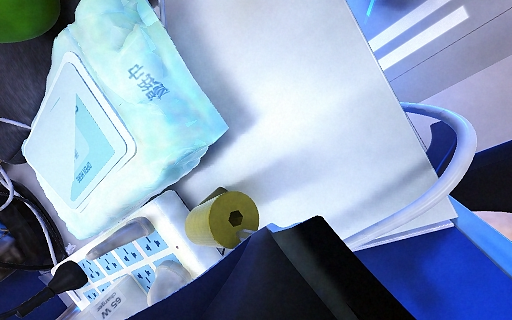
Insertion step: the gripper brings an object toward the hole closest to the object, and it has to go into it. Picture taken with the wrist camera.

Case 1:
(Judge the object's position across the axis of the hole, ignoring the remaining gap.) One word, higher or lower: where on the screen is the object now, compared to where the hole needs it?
lower

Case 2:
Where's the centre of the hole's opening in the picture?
[235, 218]

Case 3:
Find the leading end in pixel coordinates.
[238, 234]

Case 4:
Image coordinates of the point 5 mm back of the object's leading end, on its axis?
[242, 235]

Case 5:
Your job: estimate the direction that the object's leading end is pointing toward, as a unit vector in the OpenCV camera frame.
[-0.53, 0.20, 0.82]

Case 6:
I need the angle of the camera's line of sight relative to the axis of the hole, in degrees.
25.0

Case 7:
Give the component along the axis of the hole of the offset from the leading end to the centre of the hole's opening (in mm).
2.8

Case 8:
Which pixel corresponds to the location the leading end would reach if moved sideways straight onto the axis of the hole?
[238, 217]

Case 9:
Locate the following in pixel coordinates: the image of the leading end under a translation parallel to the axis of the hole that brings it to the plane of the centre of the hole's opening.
[235, 234]

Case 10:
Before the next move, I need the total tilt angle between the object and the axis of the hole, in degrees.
7.2
